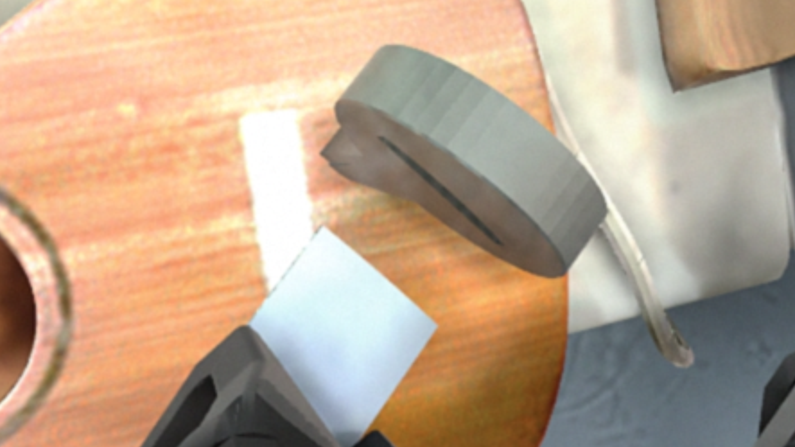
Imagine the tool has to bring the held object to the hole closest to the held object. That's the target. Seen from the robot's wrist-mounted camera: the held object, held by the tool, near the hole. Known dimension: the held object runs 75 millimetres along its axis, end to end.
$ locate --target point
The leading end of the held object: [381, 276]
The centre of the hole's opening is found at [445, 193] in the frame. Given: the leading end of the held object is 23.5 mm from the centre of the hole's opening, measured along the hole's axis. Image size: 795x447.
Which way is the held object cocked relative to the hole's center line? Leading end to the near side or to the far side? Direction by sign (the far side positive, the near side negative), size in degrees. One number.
4

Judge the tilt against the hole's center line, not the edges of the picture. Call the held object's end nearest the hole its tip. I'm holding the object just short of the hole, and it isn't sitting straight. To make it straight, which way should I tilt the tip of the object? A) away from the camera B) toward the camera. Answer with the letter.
B

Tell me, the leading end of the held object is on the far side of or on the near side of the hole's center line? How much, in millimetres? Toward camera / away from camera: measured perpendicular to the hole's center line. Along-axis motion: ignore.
6.1 mm to the near side

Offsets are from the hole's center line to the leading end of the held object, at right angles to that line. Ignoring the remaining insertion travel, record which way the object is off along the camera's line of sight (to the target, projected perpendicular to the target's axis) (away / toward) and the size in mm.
Toward, 6.1 mm

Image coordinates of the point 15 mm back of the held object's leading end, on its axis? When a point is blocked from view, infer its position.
[339, 335]

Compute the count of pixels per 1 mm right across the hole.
4.6

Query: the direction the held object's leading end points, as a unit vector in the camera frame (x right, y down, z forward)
[0.58, -0.77, 0.25]

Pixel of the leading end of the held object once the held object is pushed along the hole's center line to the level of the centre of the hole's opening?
[448, 188]

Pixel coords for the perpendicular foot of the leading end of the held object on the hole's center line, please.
[380, 279]
